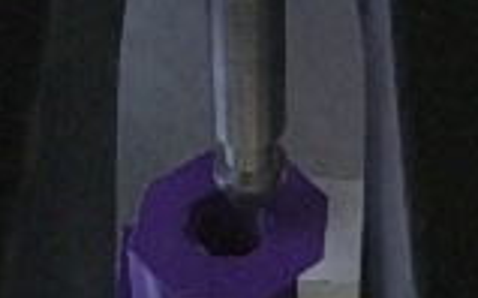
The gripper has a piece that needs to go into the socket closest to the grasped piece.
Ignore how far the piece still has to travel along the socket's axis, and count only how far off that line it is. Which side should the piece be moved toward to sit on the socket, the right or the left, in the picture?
left

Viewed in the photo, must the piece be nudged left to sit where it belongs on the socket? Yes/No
Yes

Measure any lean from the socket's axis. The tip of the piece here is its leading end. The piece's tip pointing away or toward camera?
away

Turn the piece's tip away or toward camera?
toward
